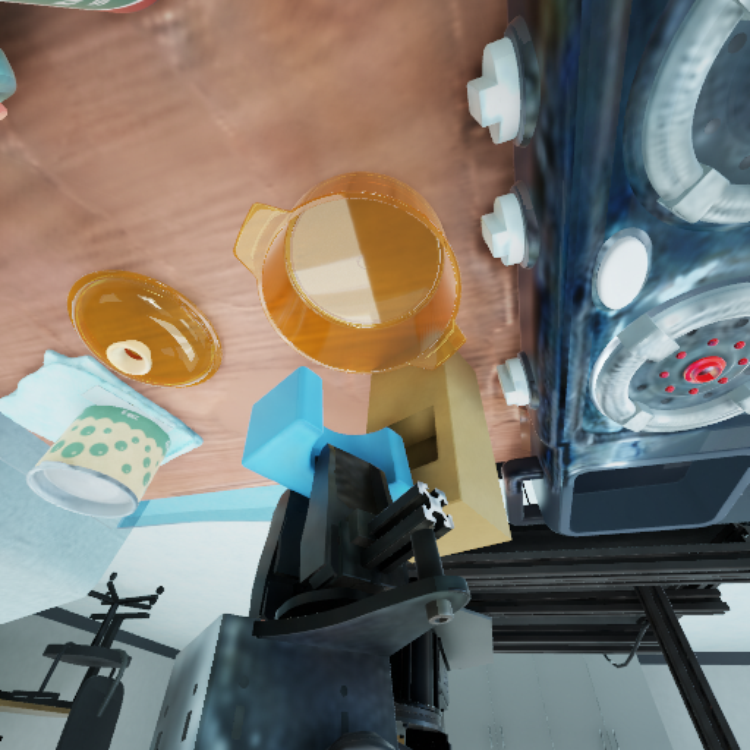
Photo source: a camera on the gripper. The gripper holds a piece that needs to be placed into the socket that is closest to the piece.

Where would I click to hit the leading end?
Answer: (383, 479)
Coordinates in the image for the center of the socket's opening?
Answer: (406, 442)
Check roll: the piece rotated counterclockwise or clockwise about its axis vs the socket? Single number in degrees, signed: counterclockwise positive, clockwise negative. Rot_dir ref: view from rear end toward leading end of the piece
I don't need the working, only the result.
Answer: 10
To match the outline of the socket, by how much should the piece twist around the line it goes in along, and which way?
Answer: Clockwise, 10°.
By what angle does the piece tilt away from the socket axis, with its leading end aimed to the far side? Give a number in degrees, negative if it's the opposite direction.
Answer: 3
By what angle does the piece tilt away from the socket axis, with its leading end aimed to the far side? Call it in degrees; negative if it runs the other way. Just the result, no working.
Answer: 3
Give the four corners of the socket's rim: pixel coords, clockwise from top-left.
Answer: (381, 429), (433, 404), (438, 459), (378, 482)
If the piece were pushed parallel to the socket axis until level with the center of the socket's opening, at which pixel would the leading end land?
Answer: (386, 481)
